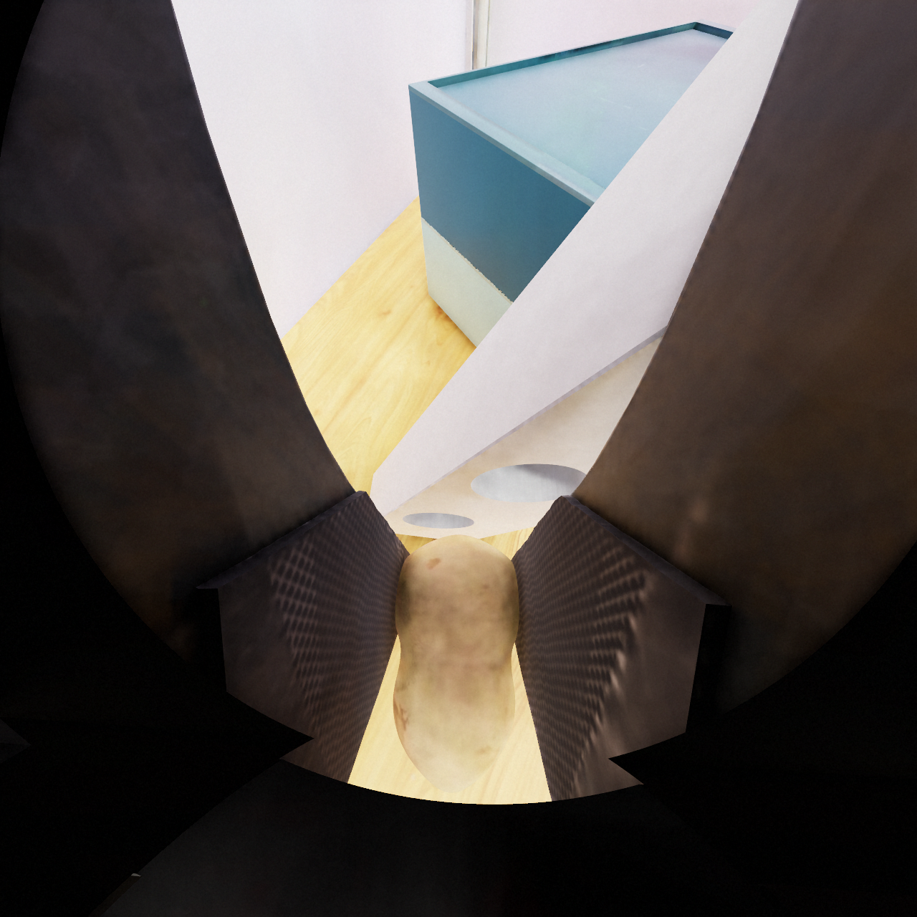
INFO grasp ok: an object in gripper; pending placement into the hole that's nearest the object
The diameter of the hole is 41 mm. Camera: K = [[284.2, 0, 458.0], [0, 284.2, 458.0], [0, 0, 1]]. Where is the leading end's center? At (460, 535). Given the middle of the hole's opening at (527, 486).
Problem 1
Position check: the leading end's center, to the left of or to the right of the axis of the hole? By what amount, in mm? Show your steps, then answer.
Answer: Leading end at (460, 535), hole at (527, 486)
Gap along the axis ≈ 18.4 mm
Pushed straight in, it lands at (462, 482)
Its miss has a component of 65.2 px left
Scale that way ≈ 2.83 px/mm
Offset = 65.2 / 2.83 = 23.0 mm
Final answer: left, 23.0 mm

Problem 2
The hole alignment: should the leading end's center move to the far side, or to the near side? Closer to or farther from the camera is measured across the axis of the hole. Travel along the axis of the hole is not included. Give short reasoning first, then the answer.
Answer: Leading end at (460, 535), hole at (527, 486)
Gap along the axis ≈ 18.4 mm
Pushed straight in, it lands at (462, 482)
Its miss has a component of 4.7 px to the near side
Scale that way ≈ 0.94 px/mm
Offset = 4.7 / 0.94 = 5.0 mm
Final answer: far side

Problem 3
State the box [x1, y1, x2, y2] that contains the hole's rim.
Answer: [470, 463, 589, 502]

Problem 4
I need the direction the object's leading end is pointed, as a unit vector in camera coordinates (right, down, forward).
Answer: [0.04, -0.91, 0.42]

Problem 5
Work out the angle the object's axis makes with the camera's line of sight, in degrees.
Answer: 80°

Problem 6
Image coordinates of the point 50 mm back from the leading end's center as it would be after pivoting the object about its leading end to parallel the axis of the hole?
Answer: (453, 736)
